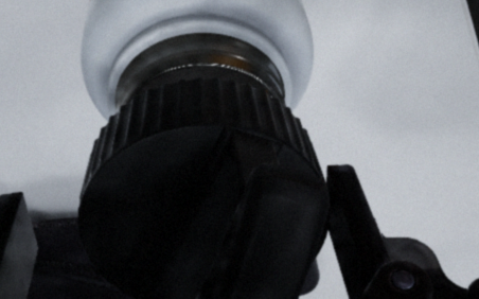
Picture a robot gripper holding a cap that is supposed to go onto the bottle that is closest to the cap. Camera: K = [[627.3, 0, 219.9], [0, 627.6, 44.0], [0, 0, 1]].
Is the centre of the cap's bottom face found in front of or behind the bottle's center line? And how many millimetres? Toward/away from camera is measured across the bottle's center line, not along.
in front, 6.4 mm
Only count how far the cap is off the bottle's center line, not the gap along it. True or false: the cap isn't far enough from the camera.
True
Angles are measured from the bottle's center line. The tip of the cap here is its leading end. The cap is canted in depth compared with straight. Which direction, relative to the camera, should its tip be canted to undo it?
Toward the camera
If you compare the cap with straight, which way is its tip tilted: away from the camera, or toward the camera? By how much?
Away from the camera, 8 degrees
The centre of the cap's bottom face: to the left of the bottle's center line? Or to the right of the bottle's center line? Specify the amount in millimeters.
left, 0.6 mm
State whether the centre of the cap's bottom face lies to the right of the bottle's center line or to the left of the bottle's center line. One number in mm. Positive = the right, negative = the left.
-0.6
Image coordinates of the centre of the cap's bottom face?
(203, 172)
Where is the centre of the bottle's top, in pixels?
(202, 129)
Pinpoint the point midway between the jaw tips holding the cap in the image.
(179, 170)
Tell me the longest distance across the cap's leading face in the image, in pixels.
225 px
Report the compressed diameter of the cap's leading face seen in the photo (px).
175 px
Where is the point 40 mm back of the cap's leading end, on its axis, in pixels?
(208, 278)
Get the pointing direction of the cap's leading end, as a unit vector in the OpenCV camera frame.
[-0.06, -0.48, 0.88]
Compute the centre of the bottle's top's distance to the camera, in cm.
21.7 cm
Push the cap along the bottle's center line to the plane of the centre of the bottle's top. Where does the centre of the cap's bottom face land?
(199, 115)
